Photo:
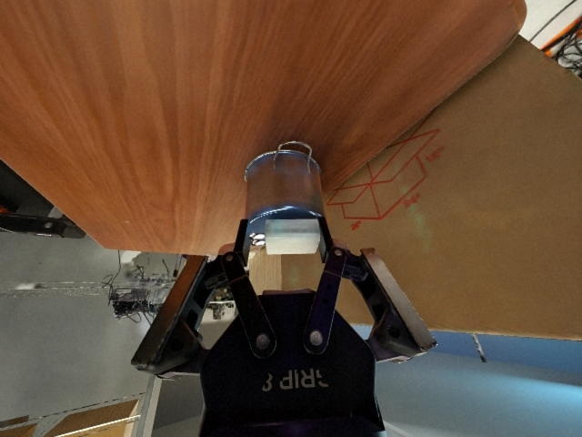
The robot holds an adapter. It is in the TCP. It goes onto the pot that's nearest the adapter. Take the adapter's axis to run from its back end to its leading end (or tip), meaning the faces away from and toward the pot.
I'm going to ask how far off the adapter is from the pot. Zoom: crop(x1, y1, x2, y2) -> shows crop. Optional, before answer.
crop(180, 110, 380, 310)
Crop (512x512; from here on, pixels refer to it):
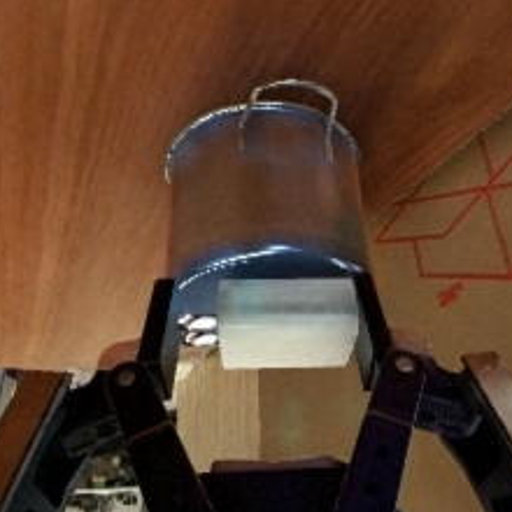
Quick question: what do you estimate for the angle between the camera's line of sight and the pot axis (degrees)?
67 deg
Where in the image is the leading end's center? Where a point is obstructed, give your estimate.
[284, 298]
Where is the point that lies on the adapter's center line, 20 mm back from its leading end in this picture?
[286, 345]
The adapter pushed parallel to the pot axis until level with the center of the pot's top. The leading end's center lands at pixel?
[283, 285]
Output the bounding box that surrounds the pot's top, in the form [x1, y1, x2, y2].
[169, 256, 370, 337]
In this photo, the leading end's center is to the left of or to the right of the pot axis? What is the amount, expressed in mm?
Right, 5.0 mm
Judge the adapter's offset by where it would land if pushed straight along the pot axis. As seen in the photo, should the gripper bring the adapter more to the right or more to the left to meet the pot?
It should bring it more to the left.
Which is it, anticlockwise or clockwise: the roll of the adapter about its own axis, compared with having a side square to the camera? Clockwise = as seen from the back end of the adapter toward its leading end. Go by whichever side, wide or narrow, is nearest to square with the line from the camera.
Clockwise
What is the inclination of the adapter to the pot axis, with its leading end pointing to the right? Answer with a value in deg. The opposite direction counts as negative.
1
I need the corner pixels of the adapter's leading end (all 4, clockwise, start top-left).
[220, 276], [351, 274], [338, 316], [225, 318]
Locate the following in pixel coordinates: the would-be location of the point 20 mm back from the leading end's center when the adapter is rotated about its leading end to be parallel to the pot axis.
[287, 348]
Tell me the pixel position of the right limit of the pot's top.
[372, 298]
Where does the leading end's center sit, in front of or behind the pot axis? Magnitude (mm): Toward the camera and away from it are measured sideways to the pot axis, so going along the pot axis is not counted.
Unclear from this view: somewhere between 28.0 mm in front and 17.0 mm in front. A closer look or another angle would help.
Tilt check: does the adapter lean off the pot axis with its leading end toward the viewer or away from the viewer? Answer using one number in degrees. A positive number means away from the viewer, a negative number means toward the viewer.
7
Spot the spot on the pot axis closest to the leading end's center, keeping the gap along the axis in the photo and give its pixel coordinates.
[272, 316]
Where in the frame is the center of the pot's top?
[272, 304]
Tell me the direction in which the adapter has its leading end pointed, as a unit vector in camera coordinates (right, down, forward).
[-0.04, -0.83, 0.55]
